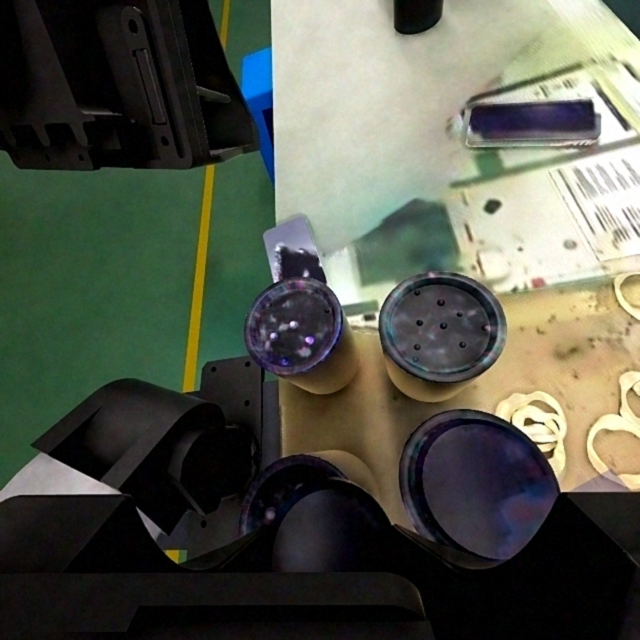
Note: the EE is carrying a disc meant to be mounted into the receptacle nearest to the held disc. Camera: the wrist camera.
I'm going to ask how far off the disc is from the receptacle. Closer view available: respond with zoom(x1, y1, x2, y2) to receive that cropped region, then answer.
zoom(100, 300, 440, 640)
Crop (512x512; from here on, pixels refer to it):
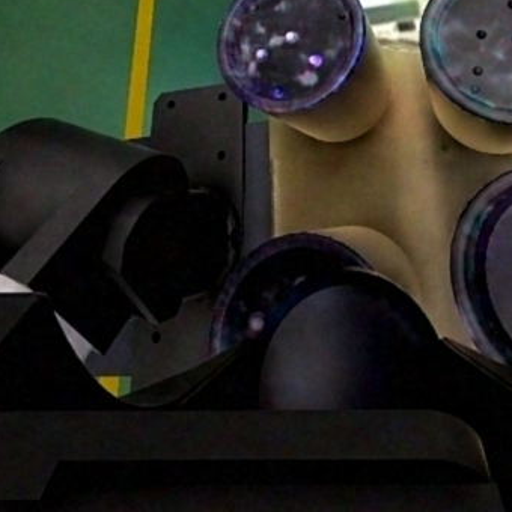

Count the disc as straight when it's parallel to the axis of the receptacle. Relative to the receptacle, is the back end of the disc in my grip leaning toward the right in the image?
Yes

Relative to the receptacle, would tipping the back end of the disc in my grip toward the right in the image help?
No

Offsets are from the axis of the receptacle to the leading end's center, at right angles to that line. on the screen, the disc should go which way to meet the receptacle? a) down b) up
b
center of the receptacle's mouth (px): (300, 346)
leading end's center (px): (347, 369)
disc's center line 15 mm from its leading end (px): (349, 385)
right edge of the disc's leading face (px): (439, 370)
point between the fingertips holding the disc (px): (343, 350)
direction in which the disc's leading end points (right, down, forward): [0.00, 0.40, 0.92]
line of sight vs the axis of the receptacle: 22 deg
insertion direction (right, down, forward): [0.25, 0.37, 0.90]
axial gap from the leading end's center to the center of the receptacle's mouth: 9.0 mm
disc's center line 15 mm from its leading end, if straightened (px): (336, 386)
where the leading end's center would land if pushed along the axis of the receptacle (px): (353, 360)
